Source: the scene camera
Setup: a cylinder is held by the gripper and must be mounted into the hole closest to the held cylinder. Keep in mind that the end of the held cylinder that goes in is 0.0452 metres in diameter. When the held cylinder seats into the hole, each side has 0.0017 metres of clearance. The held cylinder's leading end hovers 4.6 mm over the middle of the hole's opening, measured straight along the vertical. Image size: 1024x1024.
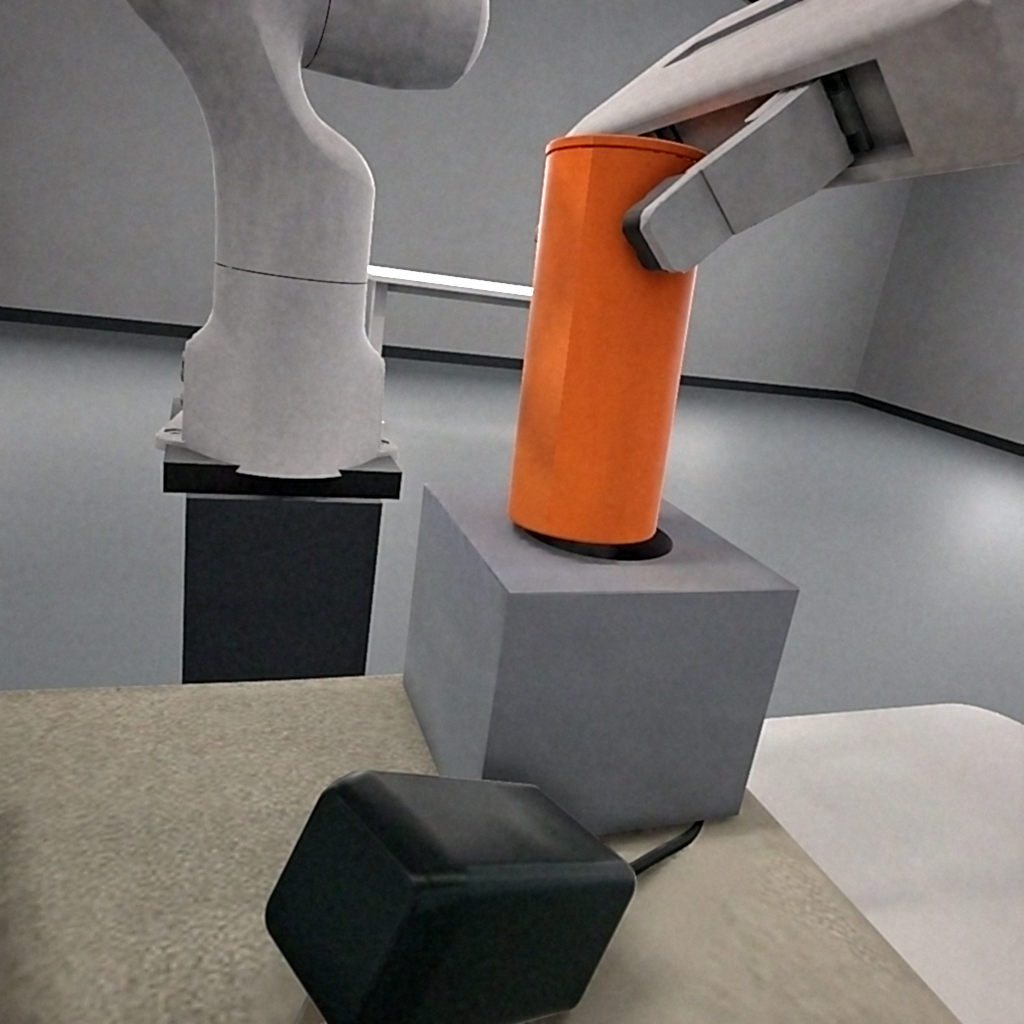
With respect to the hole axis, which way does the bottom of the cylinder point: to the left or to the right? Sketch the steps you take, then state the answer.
Bottom at [580, 522]
50 mm back along its center line: [602, 357]
If it were straight, that would be at [611, 359]
The difference has a component of 8.6 px to the left
At about 3.48 px/mm, that's 8.6 / 3.48 = 2.5 mm
Its top leans asin(2.5 / 50) = 3° that way, so its bottom points to the right
Final answer: Right

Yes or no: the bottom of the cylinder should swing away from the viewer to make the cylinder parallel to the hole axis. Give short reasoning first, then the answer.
If it were straight, the cylinder would be seen about 72° from end-on
It's seen about 76° from end-on
Its top leans 76 - 72 = 4° away from the viewer, so its bottom points toward the viewer
Final answer: Yes

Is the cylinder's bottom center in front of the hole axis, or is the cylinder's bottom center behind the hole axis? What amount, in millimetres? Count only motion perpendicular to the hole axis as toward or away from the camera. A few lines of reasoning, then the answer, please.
Bottom at [580, 522], hole at [595, 531]
Gap along the axis ≈ 4.6 mm
Pushed straight in, it lands at [578, 536]
Its miss has a component of 8.3 px toward the viewer
Scale that way ≈ 1.04 px/mm
Offset = 8.3 / 1.04 = 8.0 mm
Final answer: 8.0 mm in front

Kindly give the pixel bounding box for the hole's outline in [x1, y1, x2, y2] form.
[517, 504, 672, 562]

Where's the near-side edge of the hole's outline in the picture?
[590, 558]

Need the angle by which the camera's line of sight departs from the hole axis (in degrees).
71

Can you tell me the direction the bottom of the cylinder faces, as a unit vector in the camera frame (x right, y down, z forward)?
[-0.11, 0.97, 0.23]
